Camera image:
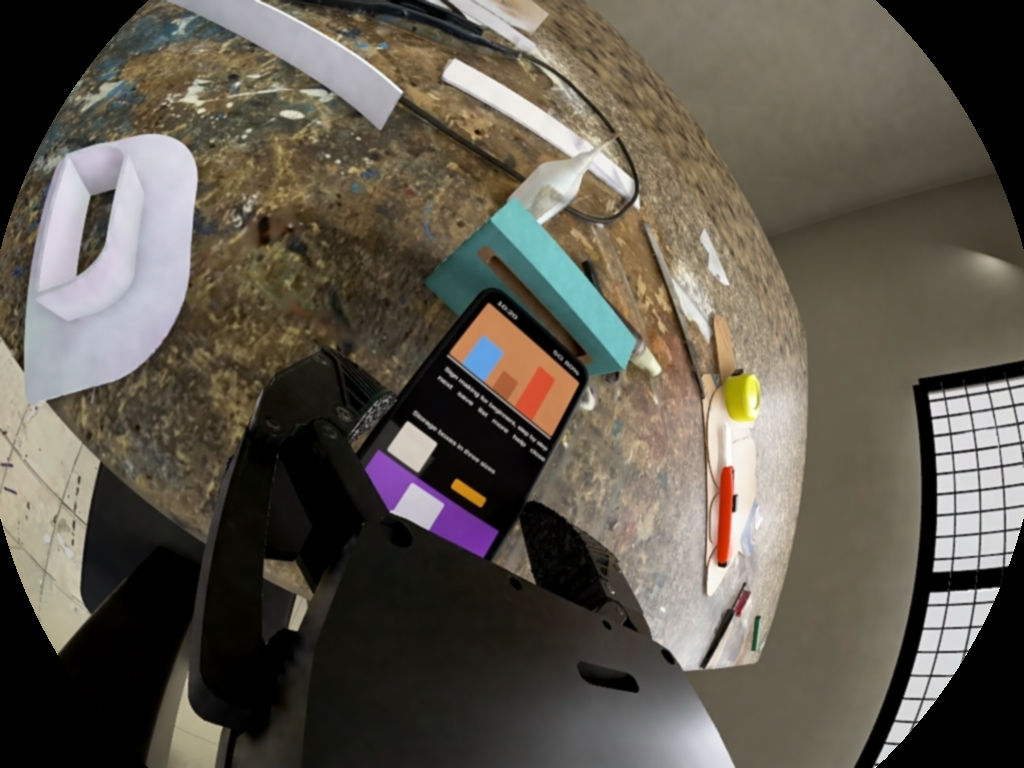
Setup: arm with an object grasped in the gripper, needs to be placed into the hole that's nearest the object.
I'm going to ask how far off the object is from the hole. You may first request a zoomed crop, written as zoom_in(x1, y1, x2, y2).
zoom_in(280, 140, 730, 590)
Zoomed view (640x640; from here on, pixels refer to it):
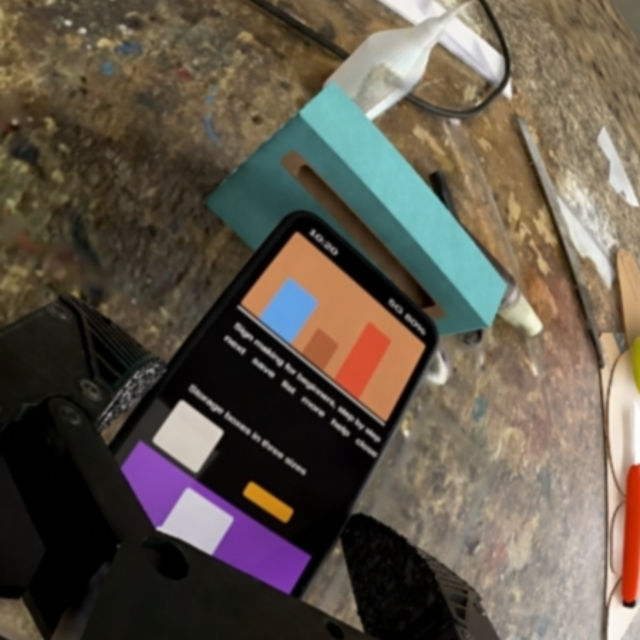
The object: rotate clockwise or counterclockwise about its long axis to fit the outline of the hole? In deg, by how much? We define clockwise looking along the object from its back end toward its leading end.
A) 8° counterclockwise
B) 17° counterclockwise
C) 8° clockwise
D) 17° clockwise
C
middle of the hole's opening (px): x=368, y=240
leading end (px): x=372, y=270
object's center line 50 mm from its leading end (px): x=310, y=367
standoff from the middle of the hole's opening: 0.0104 m
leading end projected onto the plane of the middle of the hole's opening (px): x=383, y=253
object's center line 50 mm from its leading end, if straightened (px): x=311, y=367
